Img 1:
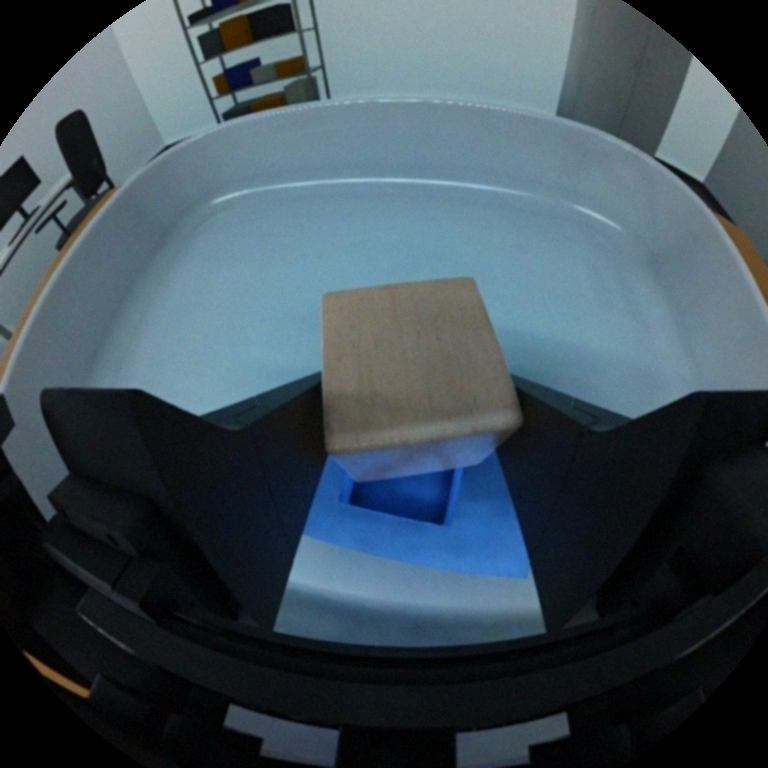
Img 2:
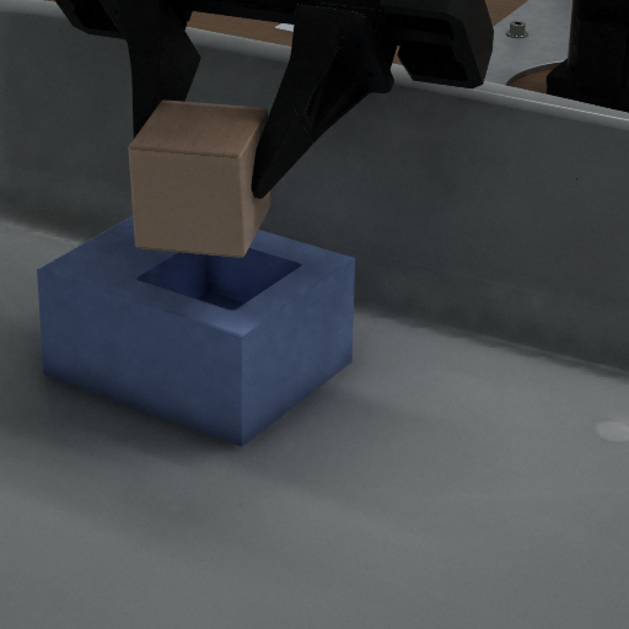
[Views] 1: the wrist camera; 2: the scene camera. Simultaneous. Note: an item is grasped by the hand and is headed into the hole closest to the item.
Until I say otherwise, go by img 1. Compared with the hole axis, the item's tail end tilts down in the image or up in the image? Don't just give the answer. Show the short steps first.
Lower end at [409, 413]
30 mm back along its center line: [411, 376]
If it were straight, that would be at [409, 381]
The difference has a component of 4.6 px up in the image
At about 3.25 px/mm, that's 4.6 / 3.25 = 1.4 mm
Its tail end leans asin(1.4 / 30) = 3° that way, so its lower end points down in the image
Answer: up

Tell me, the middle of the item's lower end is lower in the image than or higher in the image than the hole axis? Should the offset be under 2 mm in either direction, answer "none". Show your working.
Lower end at [409, 413], hole at [406, 460]
Gap along the axis ≈ 25.7 mm
Pushed straight in, it lands at [408, 431]
Its miss has a component of 29.2 px up in the image
Scale that way ≈ 2.2 px/mm
Offset = 29.2 / 2.2 = 13.3 mm
Answer: higher

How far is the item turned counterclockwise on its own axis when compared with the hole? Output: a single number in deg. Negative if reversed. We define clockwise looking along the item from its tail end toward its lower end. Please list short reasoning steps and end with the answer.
Across its lower end, its midline runs from [349, 421] to [467, 405]
Matched to the hole, that would run from [351, 401] to [468, 425]
So it's rolled about 21° counterclockwise
Answer: 21

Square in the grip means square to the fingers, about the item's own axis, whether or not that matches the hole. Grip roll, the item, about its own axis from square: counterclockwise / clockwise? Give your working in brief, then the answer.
Across its lower end, its midline runs from [349, 421] to [467, 405]
Square in the fingers, that would run from [349, 412] to [468, 413]
So it's rolled about 9° counterclockwise
Answer: counterclockwise

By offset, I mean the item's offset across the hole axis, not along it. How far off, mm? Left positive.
-1.1 mm
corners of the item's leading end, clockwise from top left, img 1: [344, 367], [454, 353], [480, 464], [354, 483]
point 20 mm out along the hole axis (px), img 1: [406, 451]
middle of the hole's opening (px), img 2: [219, 271]
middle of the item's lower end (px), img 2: [204, 228]
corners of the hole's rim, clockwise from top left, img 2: [134, 279], [206, 235], [303, 264], [233, 311]
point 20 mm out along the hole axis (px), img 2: [219, 228]
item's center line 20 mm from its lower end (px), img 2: [202, 183]
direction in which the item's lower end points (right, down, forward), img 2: [0.01, 0.86, 0.50]
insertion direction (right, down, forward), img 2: [-0.02, 0.88, 0.47]
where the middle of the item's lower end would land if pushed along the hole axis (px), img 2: [205, 284]
